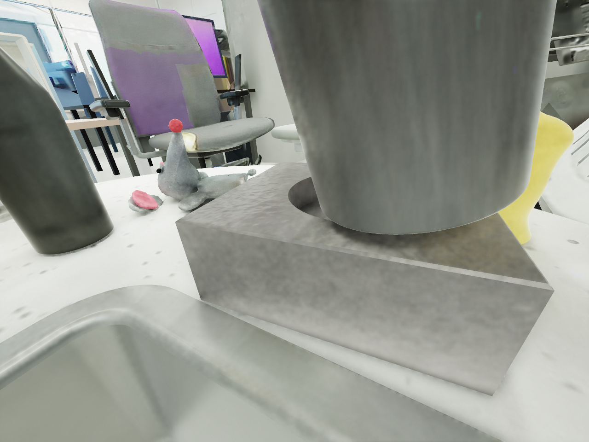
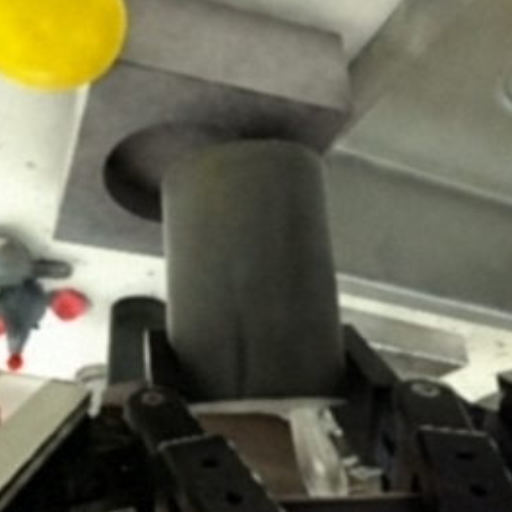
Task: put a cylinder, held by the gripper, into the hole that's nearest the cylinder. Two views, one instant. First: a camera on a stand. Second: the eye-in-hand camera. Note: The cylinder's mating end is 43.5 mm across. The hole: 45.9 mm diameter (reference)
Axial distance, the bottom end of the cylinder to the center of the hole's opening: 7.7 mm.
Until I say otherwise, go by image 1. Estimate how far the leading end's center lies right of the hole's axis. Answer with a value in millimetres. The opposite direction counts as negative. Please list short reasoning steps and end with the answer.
Leading end at (406, 183), hole at (357, 190)
Gap along the axis ≈ 7.7 mm
Pushed straight in, it lands at (401, 211)
Its miss has a component of 45.0 px right
Scale that way ≈ 3.61 px/mm
Offset = 45.0 / 3.61 = 12.5 mm
=> 12.5

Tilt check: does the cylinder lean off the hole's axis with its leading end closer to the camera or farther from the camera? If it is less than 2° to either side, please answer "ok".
Farther

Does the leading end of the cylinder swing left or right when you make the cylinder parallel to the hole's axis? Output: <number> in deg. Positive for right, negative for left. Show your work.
Leading end at (406, 183)
30 mm back along its center line: (390, 38)
If it were straight, that would be at (430, 29)
The difference has a component of 41.1 px left
At about 5.93 px/mm, that's 41.1 / 5.93 = 6.9 mm
Its back end leans asin(6.9 / 30) = 13° that way, so its leading end points right
=> -13

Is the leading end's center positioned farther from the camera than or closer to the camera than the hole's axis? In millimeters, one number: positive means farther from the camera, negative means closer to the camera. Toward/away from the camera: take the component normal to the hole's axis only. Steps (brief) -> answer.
Image 1: leading end at (406, 183), hole at (357, 190)
Image 2: leading end at (241, 178), hole at (181, 178)
Let g be the gap along the axis, d the offset away from image 1's camera, and s the offset to the right in image 1
s ≈ 12.5 mm
In image 1 it looks 2.2 mm out along the axis: 0.94 g + 0.35 d - 0.03 s = 2.2
In image 2 it looks 16.4 mm across the axis (right is positive): -0.97 d + 0.25 s = 16.4
Solving: g = 7.8 mm, d = -13.7 mm
=> -13.7

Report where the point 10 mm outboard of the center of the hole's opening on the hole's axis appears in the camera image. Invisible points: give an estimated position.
(359, 159)

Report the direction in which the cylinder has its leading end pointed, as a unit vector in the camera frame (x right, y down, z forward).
[0.31, 0.83, 0.46]

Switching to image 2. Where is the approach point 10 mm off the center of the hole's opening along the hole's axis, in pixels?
(181, 206)

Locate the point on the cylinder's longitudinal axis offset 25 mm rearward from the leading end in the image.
(248, 266)

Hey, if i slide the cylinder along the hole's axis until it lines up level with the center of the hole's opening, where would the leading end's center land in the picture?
(240, 156)
